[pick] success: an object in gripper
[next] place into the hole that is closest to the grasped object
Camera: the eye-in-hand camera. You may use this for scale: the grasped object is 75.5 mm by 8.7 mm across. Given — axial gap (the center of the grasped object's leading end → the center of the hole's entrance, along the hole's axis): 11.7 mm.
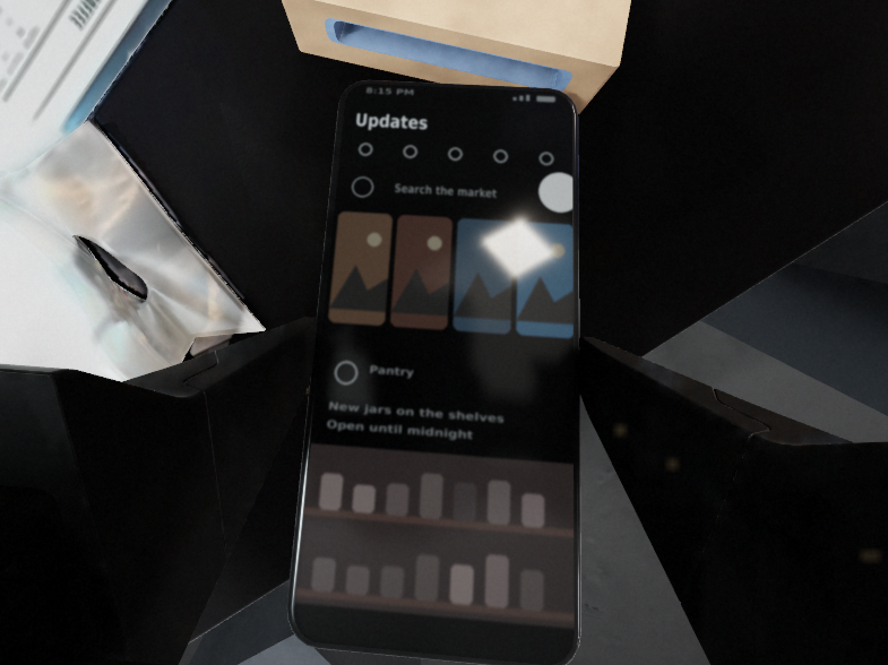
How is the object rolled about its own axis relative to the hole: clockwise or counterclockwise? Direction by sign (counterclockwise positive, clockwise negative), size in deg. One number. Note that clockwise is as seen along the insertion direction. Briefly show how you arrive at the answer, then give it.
Across its leading end, its midline runs from [355, 84] to [560, 93]
Matched to the hole, that would run from [355, 82] to [559, 95]
So it's rolled about 2° counterclockwise
Answer: 2

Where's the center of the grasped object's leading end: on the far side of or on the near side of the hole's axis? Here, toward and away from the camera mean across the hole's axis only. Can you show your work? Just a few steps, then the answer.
Leading end at [457, 89], hole at [446, 56]
Gap along the axis ≈ 11.7 mm
Pushed straight in, it lands at [464, 57]
Its miss has a component of 3.4 px to the near side
Scale that way ≈ 2.22 px/mm
Offset = 3.4 / 2.22 = 1.5 mm
Answer: Near side

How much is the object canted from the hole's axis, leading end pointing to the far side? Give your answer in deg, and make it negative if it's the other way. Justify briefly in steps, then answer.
If it were straight, the object would be seen about 55° from end-on
It's seen about 54° from end-on
Its back end leans 55 - 54 = 1° to the near side, so its leading end points to the far side
Answer: 1

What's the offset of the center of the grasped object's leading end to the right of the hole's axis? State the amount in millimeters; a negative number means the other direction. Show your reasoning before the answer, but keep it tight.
Leading end at [457, 89], hole at [446, 56]
Gap along the axis ≈ 11.7 mm
Pushed straight in, it lands at [464, 57]
Its miss has a component of 18.5 px right
Scale that way ≈ 3.02 px/mm
Offset = 18.5 / 3.02 = 6.1 mm
Answer: 6.1
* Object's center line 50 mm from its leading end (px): [449, 238]
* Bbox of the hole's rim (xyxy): [332, 19, 565, 91]
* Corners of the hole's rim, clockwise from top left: [332, 19], [565, 71], [553, 91], [337, 42]
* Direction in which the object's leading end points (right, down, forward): [0.07, -0.99, 0.16]
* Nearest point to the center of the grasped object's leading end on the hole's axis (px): [438, 87]
